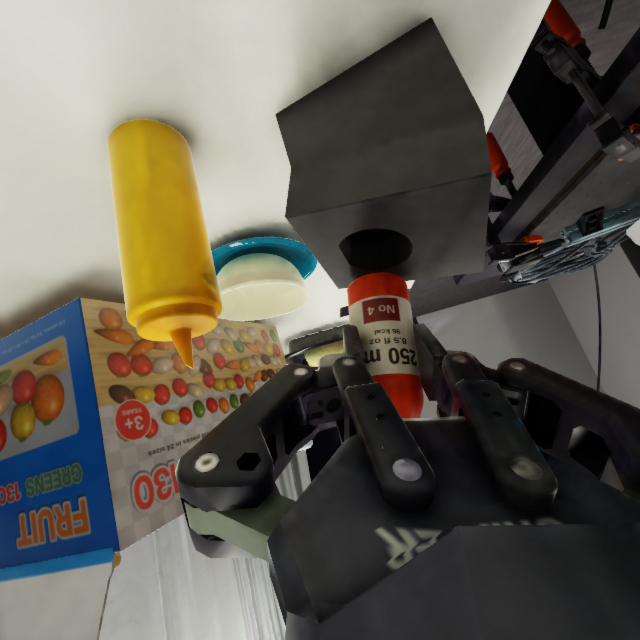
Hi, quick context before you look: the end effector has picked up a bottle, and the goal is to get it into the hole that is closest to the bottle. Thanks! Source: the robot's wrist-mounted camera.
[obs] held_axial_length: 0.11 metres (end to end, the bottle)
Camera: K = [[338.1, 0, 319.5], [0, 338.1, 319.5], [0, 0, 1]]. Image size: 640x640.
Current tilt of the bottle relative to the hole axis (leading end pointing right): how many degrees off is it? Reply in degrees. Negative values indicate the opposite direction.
-6
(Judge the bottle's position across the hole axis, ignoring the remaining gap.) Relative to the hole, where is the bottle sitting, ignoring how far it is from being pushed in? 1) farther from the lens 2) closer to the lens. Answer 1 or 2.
1
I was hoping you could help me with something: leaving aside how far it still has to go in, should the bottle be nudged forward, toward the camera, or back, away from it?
forward
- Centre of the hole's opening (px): (374,251)
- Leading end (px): (375,285)
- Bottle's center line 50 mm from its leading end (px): (386,375)
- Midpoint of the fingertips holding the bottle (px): (382,341)
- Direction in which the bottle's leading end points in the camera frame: [-0.04, -0.92, 0.40]
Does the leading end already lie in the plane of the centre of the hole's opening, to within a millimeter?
No
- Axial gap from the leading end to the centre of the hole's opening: 6.2 mm
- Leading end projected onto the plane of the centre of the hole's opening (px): (375,275)
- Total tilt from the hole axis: 6°
